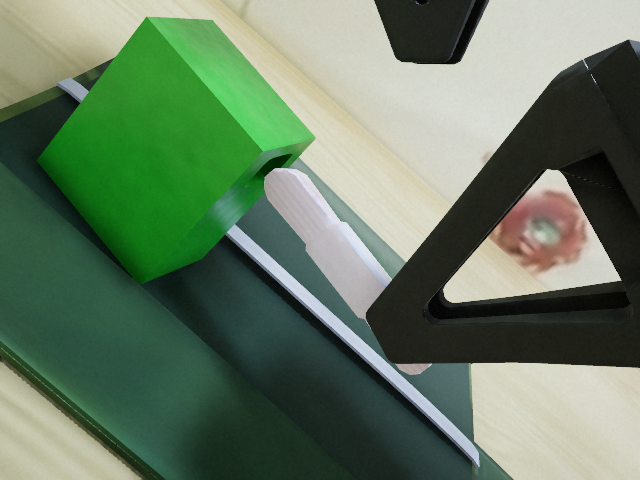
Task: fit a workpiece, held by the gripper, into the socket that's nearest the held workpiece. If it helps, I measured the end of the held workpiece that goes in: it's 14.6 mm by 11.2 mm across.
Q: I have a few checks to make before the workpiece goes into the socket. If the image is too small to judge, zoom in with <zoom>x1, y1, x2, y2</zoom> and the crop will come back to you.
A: <zoom>200, 90, 460, 350</zoom>
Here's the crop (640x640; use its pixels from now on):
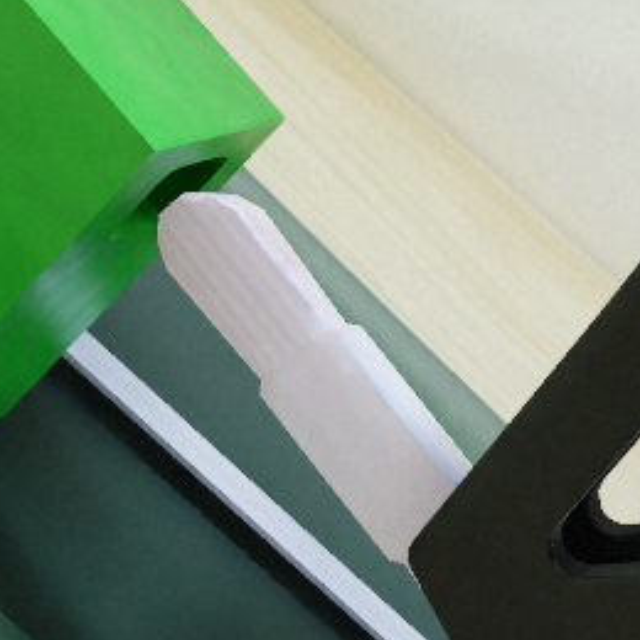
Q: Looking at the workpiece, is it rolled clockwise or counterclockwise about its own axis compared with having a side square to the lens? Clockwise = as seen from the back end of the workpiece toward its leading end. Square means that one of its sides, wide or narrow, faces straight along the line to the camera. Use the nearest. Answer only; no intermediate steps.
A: counterclockwise
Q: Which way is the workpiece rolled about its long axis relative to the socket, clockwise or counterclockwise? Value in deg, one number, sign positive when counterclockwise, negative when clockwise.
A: -13
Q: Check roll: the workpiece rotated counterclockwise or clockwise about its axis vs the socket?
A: clockwise
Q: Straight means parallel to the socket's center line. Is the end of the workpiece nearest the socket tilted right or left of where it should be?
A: right
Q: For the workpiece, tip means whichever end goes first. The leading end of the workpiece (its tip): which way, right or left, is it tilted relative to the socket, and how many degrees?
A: Right, 3°
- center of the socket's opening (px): (169, 197)
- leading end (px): (189, 205)
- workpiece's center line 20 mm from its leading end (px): (304, 351)
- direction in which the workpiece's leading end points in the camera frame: [-0.61, -0.78, 0.12]
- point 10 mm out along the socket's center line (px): (229, 267)
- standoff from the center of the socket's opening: 2 mm
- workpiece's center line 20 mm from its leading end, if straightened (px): (310, 345)
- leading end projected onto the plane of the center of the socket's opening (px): (174, 188)
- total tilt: 3°
